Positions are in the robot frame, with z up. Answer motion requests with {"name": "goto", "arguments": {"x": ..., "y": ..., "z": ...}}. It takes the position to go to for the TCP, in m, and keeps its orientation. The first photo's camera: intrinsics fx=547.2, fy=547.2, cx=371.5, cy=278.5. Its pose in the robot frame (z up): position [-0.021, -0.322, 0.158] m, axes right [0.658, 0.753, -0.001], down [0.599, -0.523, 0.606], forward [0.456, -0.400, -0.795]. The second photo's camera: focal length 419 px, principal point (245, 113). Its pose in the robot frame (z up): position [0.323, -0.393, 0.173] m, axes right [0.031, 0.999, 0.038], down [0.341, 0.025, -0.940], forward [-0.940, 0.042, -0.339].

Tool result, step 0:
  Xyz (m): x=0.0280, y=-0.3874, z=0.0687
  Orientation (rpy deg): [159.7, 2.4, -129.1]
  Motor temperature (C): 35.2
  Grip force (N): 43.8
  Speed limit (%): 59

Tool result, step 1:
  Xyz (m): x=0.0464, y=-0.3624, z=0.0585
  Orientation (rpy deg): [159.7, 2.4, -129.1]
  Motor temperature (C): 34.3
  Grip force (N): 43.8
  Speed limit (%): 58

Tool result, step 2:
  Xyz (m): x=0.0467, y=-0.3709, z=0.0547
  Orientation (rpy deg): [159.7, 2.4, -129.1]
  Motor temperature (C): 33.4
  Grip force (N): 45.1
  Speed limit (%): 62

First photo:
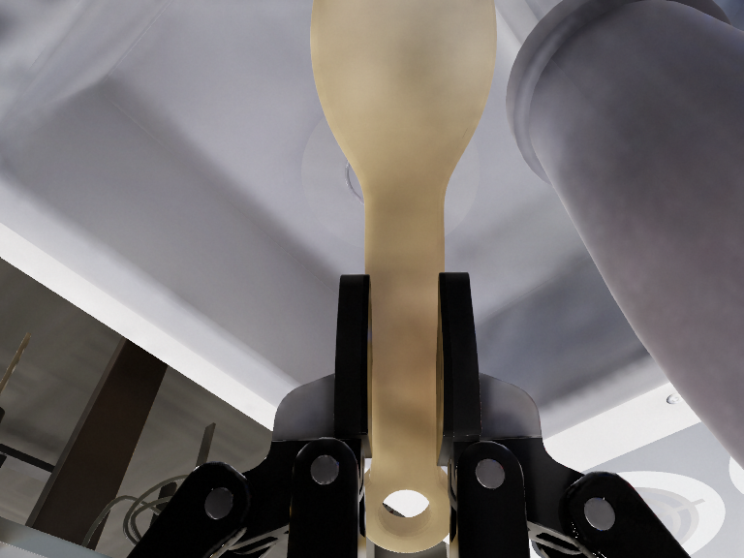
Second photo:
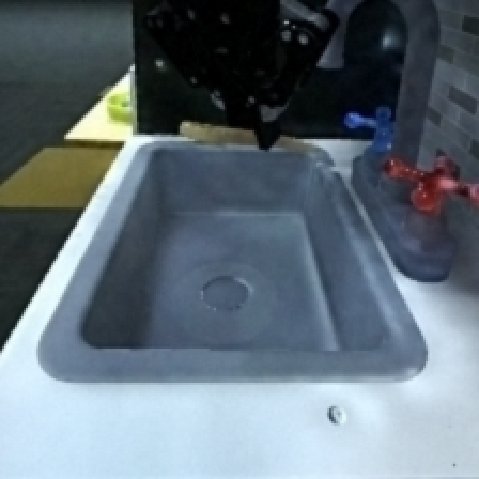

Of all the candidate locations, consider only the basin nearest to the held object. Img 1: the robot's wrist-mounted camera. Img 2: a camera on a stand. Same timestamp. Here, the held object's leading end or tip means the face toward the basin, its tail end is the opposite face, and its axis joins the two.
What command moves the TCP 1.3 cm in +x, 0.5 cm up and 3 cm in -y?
{"name": "goto", "arguments": {"x": 0.0597, "y": -0.4009, "z": 0.0597}}

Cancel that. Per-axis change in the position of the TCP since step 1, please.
x=0.0003, y=-0.0085, z=-0.0038
